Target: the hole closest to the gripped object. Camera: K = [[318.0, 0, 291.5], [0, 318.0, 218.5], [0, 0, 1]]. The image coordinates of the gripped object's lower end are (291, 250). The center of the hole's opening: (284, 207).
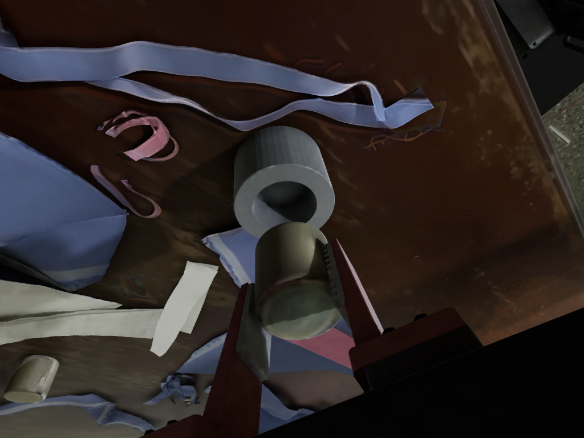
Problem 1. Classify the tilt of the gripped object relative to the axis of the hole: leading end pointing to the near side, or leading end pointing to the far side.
far side
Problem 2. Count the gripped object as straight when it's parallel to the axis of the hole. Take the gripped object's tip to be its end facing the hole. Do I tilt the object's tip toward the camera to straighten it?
Yes.
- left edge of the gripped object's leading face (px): (255, 256)
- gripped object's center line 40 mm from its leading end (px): (301, 310)
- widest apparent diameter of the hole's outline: 65 px
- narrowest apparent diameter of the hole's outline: 49 px
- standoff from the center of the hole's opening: 34.2 mm
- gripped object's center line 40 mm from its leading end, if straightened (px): (302, 320)
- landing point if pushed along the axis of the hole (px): (285, 208)
